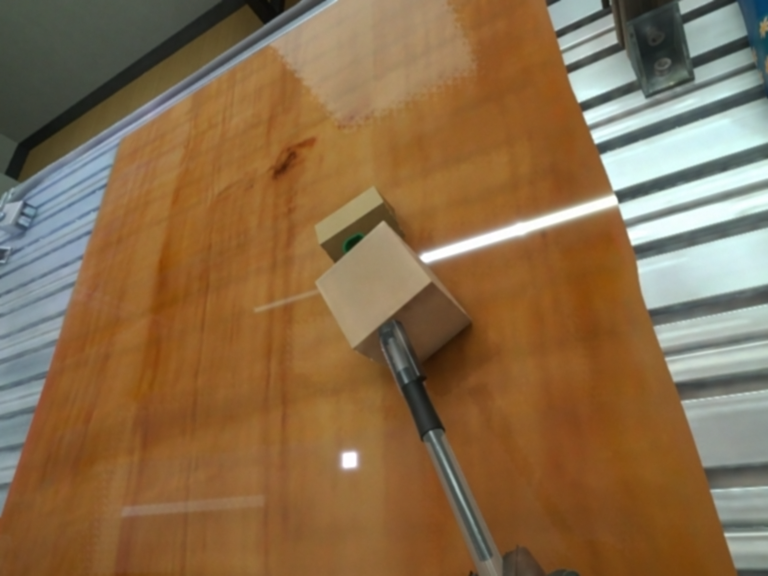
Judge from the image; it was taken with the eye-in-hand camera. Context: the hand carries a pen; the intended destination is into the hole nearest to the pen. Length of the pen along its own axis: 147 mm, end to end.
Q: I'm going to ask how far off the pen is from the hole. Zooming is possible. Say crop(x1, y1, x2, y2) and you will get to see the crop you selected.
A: crop(280, 190, 510, 420)
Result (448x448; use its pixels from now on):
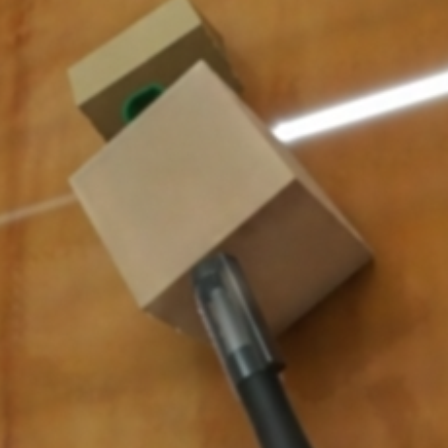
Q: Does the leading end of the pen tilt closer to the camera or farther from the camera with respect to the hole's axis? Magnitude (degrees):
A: Closer, 11°
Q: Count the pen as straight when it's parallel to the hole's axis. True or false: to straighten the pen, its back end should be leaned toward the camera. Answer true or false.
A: true
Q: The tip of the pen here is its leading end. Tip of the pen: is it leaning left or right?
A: Left.
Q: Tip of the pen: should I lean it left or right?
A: Right.
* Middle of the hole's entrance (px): [147, 108]
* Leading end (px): [211, 267]
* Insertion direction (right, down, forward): [-0.22, -0.50, 0.84]
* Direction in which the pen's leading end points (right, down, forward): [-0.30, -0.63, 0.72]
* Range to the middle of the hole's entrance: 33.8 cm
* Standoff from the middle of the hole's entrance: 101.6 mm
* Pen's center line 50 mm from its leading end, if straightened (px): [261, 393]
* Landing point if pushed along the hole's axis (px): [148, 109]
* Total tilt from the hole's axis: 11°
